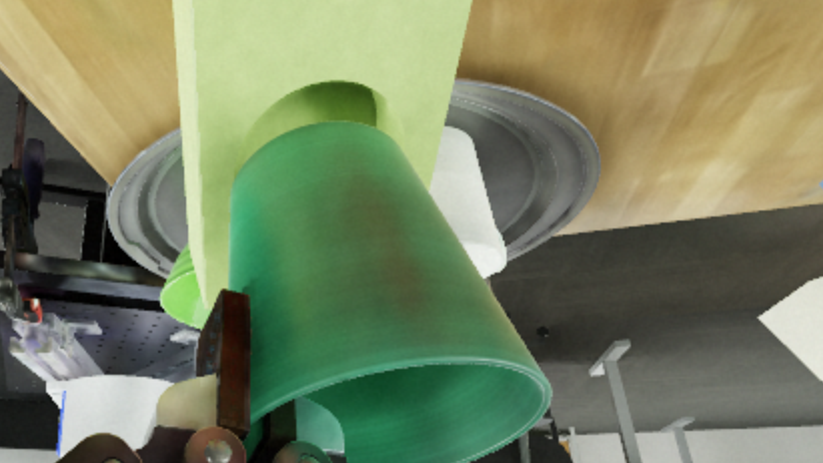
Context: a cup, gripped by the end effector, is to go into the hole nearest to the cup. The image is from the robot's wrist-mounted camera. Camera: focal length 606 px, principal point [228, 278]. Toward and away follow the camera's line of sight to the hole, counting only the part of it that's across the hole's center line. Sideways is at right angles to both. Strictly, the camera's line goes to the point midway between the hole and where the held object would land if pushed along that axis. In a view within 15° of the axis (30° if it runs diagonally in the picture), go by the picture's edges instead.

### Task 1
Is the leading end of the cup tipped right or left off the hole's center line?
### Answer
right
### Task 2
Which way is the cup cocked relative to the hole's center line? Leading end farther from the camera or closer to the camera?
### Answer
closer
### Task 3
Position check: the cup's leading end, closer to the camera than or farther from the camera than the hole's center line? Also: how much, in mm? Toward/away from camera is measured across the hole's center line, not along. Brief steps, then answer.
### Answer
Leading end at [317, 188], hole at [320, 167]
Gap along the axis ≈ 22.8 mm
Pushed straight in, it lands at [296, 155]
Its miss has a component of 24.1 px closer to the camera
Scale that way ≈ 2.39 px/mm
Offset = 24.1 / 2.39 = 10.1 mm
Final answer: closer, 10.1 mm
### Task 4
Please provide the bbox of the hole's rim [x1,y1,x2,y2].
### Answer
[234, 80, 405, 240]
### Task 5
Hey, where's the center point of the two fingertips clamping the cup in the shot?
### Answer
[242, 321]
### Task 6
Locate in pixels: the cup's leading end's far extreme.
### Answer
[350, 233]
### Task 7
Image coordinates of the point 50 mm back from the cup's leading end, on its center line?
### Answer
[353, 321]
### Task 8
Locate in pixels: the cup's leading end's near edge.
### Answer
[276, 133]
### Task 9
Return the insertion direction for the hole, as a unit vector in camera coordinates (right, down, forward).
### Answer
[-0.20, -0.62, 0.76]
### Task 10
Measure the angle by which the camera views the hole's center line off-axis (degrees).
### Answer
35 deg
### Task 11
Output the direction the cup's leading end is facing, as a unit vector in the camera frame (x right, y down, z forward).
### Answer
[-0.11, -0.80, 0.59]
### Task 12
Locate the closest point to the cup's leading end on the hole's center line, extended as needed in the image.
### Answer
[343, 201]
